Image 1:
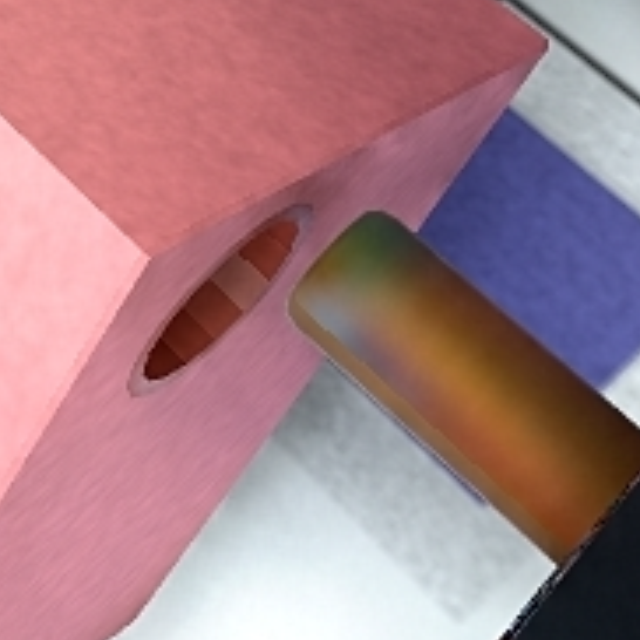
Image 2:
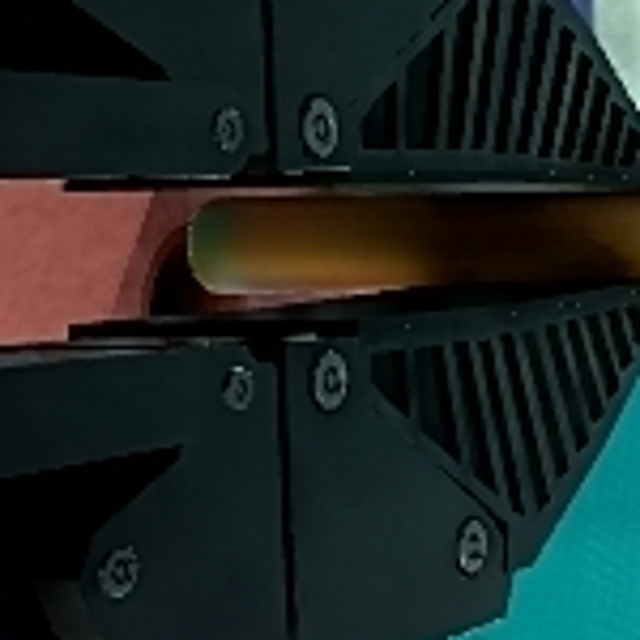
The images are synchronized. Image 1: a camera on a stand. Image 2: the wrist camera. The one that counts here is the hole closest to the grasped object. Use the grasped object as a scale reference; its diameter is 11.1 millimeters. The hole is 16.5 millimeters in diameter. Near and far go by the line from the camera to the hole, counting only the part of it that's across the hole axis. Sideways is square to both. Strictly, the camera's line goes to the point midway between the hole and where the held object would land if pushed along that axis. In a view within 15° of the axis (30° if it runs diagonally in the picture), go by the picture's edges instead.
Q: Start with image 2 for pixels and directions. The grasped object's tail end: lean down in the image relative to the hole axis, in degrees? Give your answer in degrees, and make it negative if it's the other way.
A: -4

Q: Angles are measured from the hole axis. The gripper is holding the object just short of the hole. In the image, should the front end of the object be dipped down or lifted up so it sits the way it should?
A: up

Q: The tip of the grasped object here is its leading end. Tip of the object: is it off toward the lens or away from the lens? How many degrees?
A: Toward the lens, 6°

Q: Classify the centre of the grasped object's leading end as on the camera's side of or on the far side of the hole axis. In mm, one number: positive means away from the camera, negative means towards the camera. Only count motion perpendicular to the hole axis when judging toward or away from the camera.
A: -4

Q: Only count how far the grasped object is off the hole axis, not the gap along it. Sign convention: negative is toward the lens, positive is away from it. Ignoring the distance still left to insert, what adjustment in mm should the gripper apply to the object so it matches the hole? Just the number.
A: 4
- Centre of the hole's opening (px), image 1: (221, 301)
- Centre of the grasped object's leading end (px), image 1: (324, 254)
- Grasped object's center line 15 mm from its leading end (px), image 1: (487, 398)
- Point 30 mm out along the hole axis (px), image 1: (545, 608)
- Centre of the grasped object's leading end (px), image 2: (206, 245)
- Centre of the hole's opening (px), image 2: (196, 305)
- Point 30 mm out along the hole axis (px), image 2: (445, 318)
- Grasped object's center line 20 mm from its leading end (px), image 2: (384, 241)
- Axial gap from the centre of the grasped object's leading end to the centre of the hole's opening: 3 mm
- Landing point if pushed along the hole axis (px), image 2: (180, 244)
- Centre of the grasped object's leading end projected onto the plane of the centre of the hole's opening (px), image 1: (294, 226)

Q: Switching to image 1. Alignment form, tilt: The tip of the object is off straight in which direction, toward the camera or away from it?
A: The tip is off straight by 8° toward the camera.

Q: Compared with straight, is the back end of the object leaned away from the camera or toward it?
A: Away from the camera
